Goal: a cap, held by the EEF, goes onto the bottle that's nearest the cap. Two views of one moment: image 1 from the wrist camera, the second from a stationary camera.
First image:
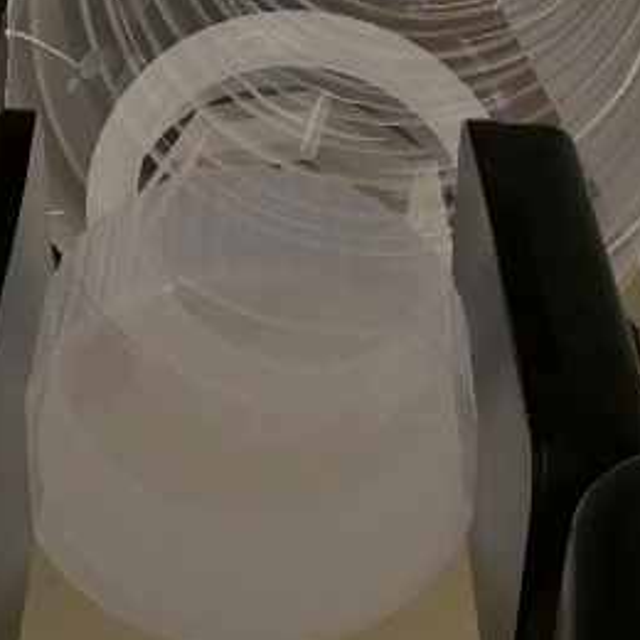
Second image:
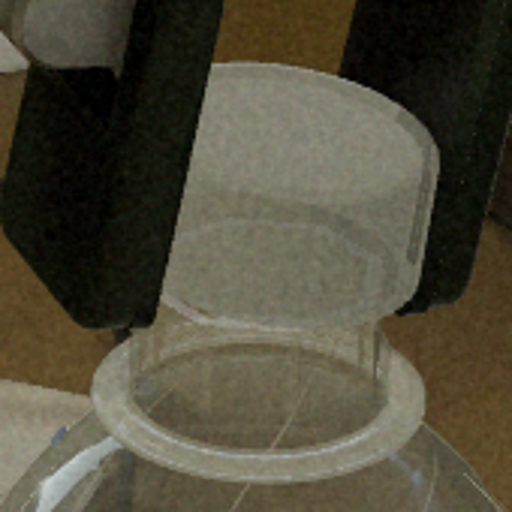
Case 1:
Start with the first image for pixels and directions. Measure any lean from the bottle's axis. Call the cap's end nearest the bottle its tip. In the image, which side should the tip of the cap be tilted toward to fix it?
Right
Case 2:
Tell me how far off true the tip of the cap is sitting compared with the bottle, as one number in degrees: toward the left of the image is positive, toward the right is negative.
8°
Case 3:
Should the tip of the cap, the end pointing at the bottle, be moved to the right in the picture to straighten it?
Yes
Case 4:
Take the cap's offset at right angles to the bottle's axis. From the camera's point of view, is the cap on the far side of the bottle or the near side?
The far side
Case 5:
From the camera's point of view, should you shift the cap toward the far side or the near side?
The near side
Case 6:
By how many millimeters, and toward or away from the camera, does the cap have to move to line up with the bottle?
3 mm toward the camera.
